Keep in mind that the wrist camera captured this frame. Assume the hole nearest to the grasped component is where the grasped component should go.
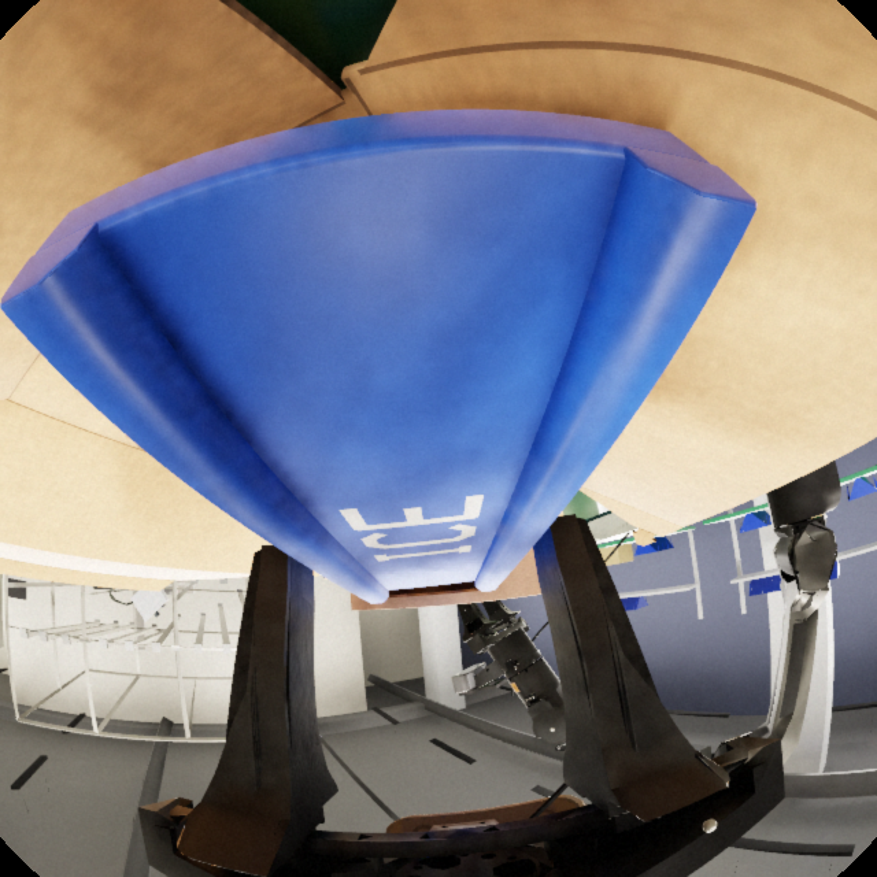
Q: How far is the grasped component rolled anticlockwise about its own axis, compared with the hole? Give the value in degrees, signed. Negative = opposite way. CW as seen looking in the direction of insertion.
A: 2

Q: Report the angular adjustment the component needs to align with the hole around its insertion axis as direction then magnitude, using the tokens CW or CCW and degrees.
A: CW 2

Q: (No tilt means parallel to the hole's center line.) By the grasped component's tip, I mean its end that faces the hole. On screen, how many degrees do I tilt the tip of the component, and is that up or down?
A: 9°, up

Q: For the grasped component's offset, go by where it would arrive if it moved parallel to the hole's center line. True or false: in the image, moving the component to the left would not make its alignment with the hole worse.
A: False

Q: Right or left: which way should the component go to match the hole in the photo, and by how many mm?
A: Right, 1.7 mm

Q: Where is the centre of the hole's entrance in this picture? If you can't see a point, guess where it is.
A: (434, 578)

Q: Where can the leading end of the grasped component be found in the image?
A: (431, 583)

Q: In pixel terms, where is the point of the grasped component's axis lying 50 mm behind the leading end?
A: (426, 564)

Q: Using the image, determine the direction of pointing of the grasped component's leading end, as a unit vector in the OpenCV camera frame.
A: [0.02, 0.48, 0.88]

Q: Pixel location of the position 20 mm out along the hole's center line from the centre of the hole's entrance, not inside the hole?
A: (434, 579)

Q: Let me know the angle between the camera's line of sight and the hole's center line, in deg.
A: 0°

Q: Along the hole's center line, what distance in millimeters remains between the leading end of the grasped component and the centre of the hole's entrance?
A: Unclear when looking along the axis: roughly 0 to 12 mm. A side view would settle it.

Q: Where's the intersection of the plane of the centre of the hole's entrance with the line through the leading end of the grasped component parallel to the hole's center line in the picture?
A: (431, 583)

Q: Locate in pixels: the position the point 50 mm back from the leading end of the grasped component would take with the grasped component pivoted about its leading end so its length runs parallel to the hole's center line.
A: (430, 585)
